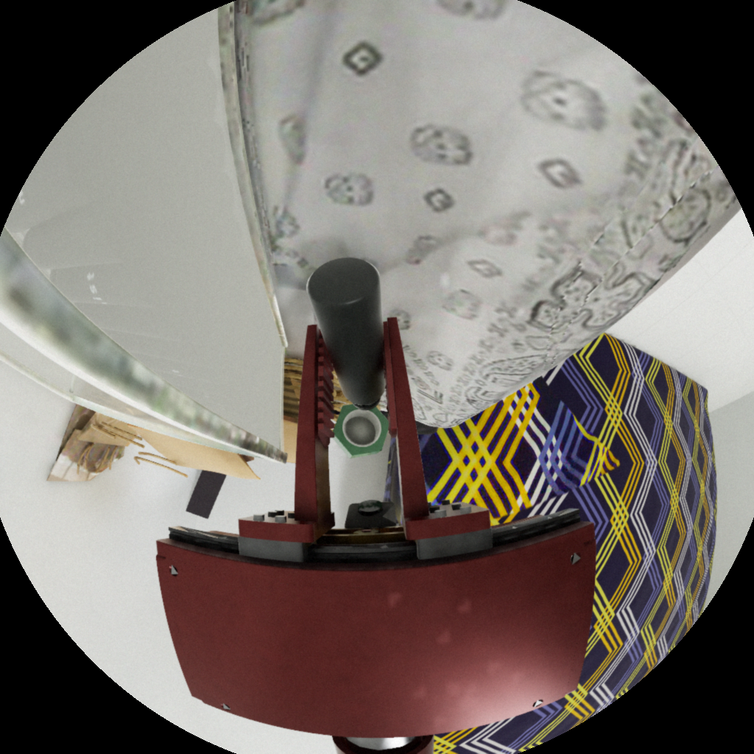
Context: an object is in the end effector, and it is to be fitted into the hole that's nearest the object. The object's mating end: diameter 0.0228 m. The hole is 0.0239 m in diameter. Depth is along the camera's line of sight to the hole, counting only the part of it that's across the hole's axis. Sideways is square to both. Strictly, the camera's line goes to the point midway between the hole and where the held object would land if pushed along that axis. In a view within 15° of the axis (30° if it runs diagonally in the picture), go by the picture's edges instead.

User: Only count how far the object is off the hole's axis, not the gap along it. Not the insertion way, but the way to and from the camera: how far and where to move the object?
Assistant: 8.1 mm closer to the camera
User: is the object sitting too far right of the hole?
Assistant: no
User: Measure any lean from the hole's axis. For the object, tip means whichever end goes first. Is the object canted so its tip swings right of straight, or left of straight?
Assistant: Right
